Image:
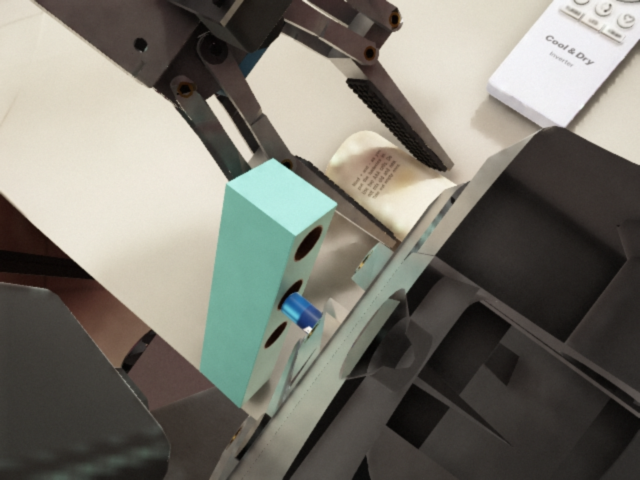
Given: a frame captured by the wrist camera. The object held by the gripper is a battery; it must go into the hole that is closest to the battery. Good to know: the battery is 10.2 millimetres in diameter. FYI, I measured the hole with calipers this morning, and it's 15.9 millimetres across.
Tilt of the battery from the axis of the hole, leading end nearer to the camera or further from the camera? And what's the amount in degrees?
5° further

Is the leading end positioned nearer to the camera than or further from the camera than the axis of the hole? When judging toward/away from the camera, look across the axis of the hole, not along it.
Nearer

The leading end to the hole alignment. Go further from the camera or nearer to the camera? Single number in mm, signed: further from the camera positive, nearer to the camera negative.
7.1
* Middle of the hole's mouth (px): [290, 294]
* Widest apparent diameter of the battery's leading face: 25 px
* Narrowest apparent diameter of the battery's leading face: 8 px
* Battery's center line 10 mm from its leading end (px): [306, 316]
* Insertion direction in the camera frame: [-0.77, -0.57, 0.27]
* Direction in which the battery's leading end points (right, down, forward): [-0.75, -0.56, 0.35]
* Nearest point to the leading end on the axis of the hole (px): [295, 299]
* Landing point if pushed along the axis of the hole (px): [283, 296]
